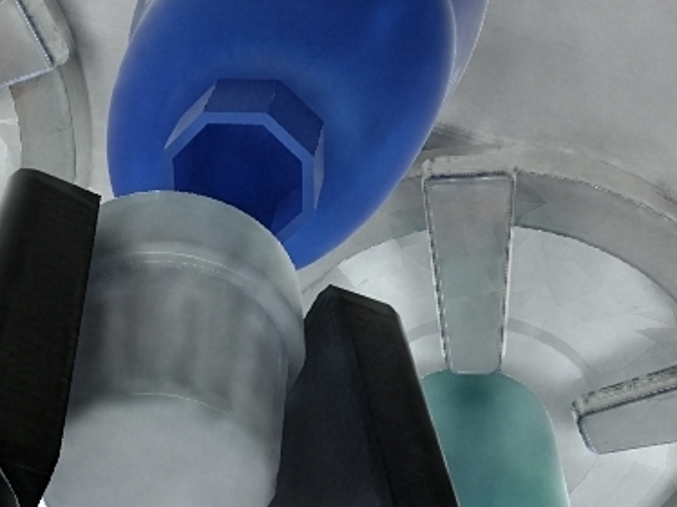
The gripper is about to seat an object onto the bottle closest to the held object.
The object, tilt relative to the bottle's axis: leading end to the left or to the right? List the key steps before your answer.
Leading end at (168, 301)
20 mm back along its center line: (157, 451)
If it were straight, that would be at (113, 426)
The difference has a component of 50.2 px to the right
At about 12.62 px/mm, that's 50.2 / 12.62 = 4.0 mm
Its rear end leans asin(4.0 / 20) = 12° that way, so its leading end points to the left
=> Left

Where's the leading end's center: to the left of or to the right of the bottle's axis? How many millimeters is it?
Left, 1.8 mm

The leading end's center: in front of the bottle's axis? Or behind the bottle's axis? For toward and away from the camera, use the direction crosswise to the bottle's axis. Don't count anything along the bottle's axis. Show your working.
Leading end at (168, 301), bottle at (236, 184)
Gap along the axis ≈ 35.7 mm
Pushed straight on, it lands at (233, 152)
Its miss has a component of 28.6 px toward the viewer
Scale that way ≈ 7.69 px/mm
Offset = 28.6 / 7.69 = 3.7 mm
=> In front

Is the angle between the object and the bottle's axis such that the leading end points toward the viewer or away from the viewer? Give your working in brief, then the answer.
If it were straight, the object would be seen about 33° from end-on
It's seen about 37° from end-on
Its rear end leans 37 - 33 = 4° away from the viewer, so its leading end points toward the viewer
=> Toward

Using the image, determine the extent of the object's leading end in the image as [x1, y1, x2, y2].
[35, 188, 301, 401]

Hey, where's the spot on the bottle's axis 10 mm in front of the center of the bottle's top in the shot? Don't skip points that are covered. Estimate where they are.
(221, 221)
